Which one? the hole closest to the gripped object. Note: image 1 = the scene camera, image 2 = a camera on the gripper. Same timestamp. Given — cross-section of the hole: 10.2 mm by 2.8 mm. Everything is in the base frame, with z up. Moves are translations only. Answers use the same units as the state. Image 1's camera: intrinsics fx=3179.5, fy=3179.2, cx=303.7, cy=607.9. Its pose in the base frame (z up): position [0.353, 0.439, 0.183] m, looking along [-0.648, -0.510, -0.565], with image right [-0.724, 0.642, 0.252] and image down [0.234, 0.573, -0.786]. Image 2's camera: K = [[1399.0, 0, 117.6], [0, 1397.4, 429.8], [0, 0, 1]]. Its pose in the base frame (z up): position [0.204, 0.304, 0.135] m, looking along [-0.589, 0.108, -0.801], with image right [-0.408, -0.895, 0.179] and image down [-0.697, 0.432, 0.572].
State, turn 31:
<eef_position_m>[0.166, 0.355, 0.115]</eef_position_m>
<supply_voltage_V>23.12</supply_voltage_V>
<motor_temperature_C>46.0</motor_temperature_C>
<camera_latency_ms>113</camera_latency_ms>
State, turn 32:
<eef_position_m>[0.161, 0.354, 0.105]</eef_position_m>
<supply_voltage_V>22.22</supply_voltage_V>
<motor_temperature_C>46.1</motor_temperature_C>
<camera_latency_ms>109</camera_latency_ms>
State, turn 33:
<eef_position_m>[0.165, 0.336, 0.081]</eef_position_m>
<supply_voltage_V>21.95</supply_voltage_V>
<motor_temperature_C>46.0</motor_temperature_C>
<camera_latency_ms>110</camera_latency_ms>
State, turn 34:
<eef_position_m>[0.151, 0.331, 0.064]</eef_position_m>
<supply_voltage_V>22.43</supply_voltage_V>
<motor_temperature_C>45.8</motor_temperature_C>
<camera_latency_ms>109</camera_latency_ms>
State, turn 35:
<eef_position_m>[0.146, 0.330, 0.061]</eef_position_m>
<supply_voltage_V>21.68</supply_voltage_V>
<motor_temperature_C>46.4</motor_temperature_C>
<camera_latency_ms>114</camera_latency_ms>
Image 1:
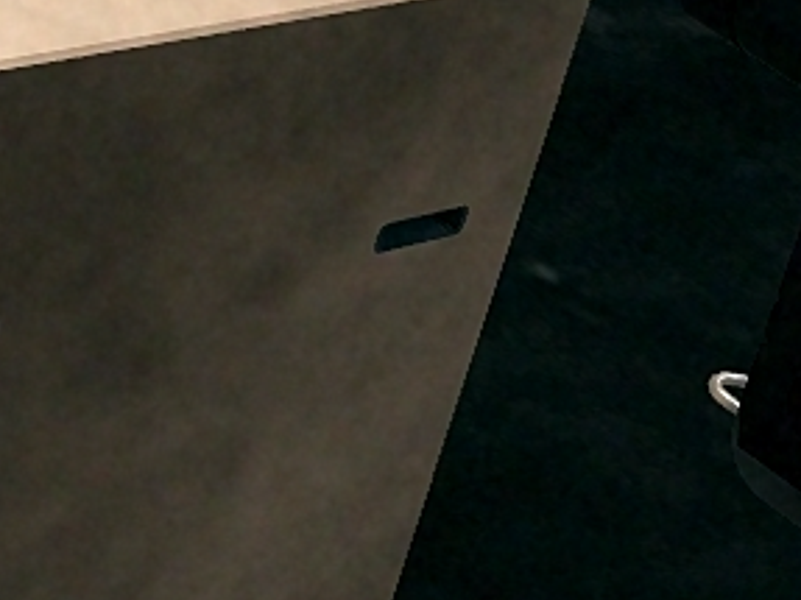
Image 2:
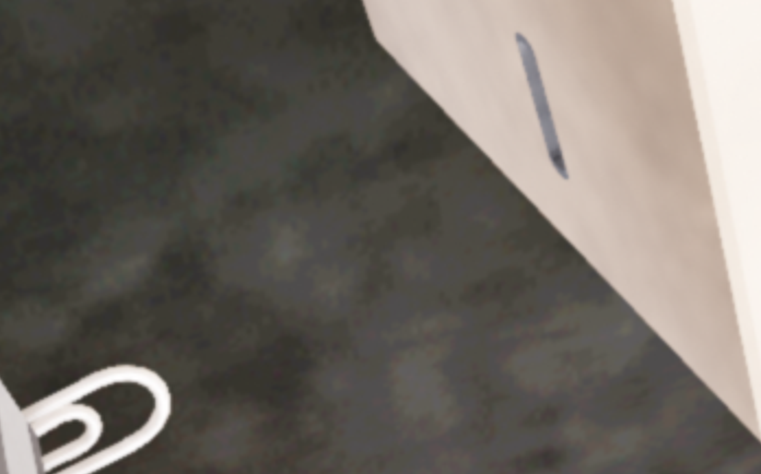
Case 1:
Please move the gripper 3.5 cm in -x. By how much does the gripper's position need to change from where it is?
[-0.035, 0.000, 0.000]
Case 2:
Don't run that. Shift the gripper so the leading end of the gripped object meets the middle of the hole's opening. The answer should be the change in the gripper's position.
[0.005, -0.032, -0.004]
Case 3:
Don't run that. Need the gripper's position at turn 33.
[0.165, 0.336, 0.081]
